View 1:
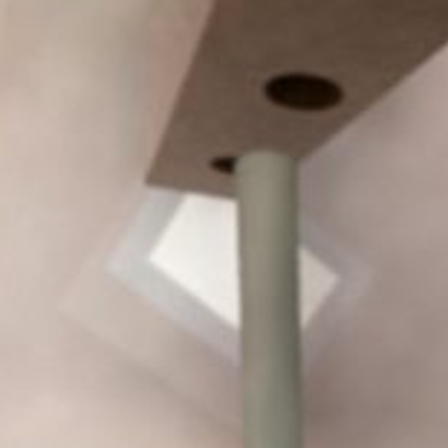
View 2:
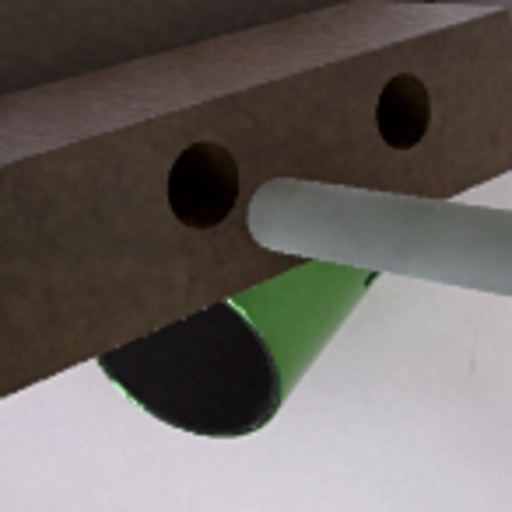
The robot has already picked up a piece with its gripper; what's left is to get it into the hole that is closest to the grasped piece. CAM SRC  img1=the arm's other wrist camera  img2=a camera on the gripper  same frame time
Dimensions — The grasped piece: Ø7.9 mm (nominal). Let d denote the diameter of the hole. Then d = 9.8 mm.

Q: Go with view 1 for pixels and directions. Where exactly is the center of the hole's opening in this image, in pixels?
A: (303, 93)
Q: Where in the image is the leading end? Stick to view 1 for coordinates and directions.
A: (265, 162)
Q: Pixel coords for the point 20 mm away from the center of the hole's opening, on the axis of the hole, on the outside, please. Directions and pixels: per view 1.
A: (291, 268)
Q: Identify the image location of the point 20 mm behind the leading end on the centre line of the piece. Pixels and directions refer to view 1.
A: (270, 325)
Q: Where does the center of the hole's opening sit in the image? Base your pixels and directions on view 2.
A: (204, 185)
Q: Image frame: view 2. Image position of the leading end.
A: (276, 213)
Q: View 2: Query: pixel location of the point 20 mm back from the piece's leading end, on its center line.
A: (392, 233)
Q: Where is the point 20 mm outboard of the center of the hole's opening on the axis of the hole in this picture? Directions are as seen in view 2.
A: (336, 204)
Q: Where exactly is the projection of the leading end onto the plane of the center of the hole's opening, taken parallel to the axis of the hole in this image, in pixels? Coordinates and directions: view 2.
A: (230, 206)
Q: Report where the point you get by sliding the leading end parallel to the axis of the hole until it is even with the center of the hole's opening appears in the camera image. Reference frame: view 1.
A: (269, 96)
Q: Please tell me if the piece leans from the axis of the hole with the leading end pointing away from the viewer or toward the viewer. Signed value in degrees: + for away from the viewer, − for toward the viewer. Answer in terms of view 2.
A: 8
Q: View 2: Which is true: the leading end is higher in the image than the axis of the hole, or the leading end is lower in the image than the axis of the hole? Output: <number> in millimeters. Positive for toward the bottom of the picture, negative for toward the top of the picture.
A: 1.9
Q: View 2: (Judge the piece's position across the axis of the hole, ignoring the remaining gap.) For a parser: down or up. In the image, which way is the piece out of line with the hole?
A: down
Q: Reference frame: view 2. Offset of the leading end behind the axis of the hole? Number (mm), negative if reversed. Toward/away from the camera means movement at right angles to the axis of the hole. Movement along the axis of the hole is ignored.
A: 4.0
